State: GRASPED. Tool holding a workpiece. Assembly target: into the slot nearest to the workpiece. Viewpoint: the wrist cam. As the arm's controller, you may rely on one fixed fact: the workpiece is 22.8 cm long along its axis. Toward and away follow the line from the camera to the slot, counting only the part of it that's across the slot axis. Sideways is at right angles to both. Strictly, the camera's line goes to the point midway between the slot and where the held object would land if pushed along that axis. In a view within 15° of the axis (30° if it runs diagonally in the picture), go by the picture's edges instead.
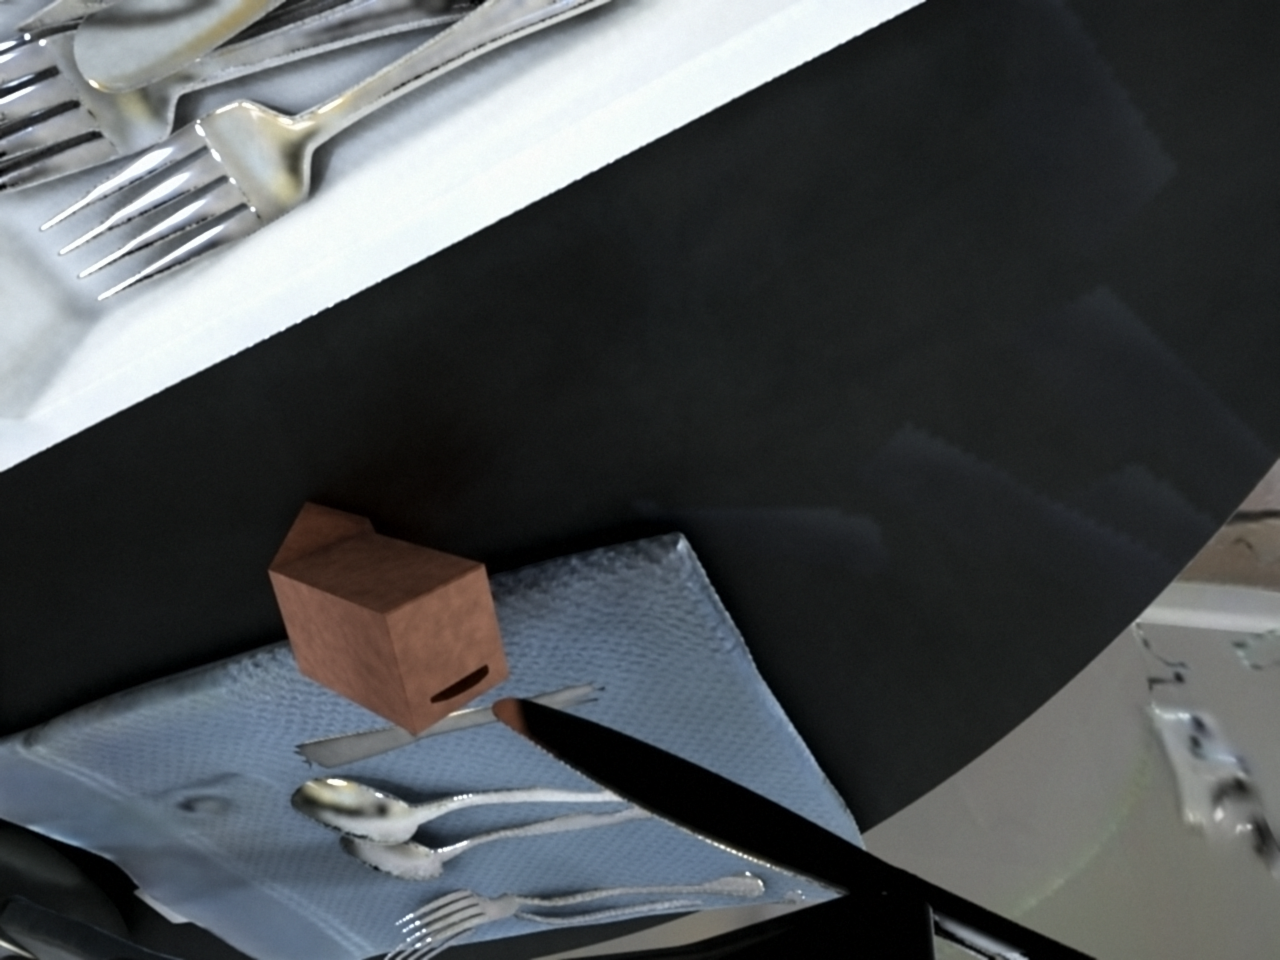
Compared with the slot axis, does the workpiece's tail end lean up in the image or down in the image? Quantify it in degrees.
1.2° down

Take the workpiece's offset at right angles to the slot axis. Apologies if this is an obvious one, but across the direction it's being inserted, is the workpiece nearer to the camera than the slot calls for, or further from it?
further
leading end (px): (496, 702)
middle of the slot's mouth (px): (460, 686)
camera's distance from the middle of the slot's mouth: 24.3 cm
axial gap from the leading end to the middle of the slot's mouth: 3.7 mm
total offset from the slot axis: 10.2 mm
